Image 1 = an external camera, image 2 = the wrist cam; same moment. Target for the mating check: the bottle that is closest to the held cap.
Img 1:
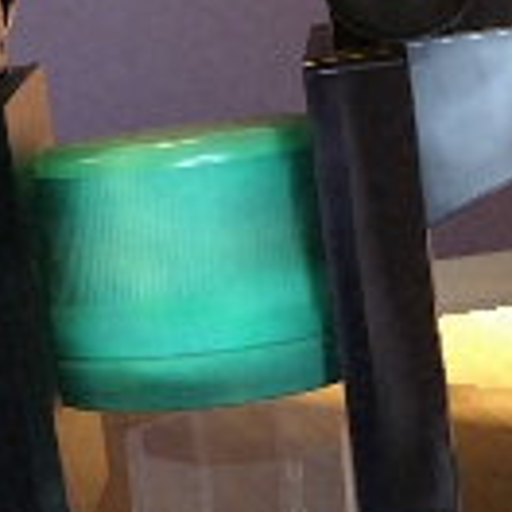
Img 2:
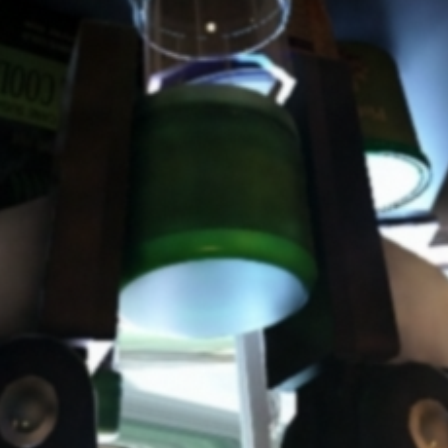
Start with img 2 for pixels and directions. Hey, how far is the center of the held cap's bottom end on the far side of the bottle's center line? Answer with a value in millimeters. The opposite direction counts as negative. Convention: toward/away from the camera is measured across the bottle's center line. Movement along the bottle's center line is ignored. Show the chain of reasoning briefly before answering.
Img 2: leading end at [200, 141], bottle at [219, 94]
Img 1: leading end at [208, 381], bottle at [242, 433]
Let g be the gap along the axis, d the offset away from img 2's camera, and s the offset to the right in img 2
s ≈ -2.9 mm
In img 2 it looks 5.9 mm out along the axis: 0.86 g + 0.51 d + 0.01 s = 5.9
In img 1 it looks 4.5 mm out along the axis: 0.96 g - 0.28 d + 0.07 s = 4.5
Solving: g = 5.6 mm, d = 2.3 mm
Answer: 2.3
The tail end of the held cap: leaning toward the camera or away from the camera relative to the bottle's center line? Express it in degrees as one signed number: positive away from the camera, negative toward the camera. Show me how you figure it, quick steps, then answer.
Leading end at [200, 141]
20 mm back along its center line: [210, 295]
If it were straight, that would be at [210, 302]
The difference has a component of 5.8 px toward the camera
At about 2.76 px/mm, that's 5.8 / 2.76 = 2.1 mm
Its tail end leans asin(2.1 / 20) = 6° that way, so its leading end points away from the camera
Answer: -6
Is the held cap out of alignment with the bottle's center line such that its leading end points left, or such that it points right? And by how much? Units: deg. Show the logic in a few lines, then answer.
Leading end at [200, 141]
20 mm back along its center line: [210, 295]
If it were straight, that would be at [210, 302]
The difference has a component of 0.2 px right
At about 8.88 px/mm, that's 0.2 / 8.88 = 0.0 mm
Its tail end leans asin(0.0 / 20) = 0° that way
Answer: 0°
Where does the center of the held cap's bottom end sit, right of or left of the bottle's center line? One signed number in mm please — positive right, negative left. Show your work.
Leading end at [200, 141], bottle at [219, 94]
Gap along the axis ≈ 5.5 mm
Pushed straight on, it lands at [198, 104]
Its miss has a component of 21.5 px left
Scale that way ≈ 7.31 px/mm
Offset = 21.5 / 7.31 = 2.9 mm
Answer: -2.9
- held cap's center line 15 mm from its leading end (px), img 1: [187, 200]
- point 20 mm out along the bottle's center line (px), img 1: [221, 199]
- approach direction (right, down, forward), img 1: [0.13, 0.97, 0.22]
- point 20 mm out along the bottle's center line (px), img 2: [231, 243]
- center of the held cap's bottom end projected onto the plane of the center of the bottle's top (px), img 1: [214, 446]
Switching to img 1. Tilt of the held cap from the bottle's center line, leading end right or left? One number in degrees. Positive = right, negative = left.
1
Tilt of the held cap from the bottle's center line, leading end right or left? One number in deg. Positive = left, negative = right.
-1
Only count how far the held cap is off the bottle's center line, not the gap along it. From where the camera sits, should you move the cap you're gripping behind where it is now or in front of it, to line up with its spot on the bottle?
Behind
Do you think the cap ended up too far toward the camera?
Yes
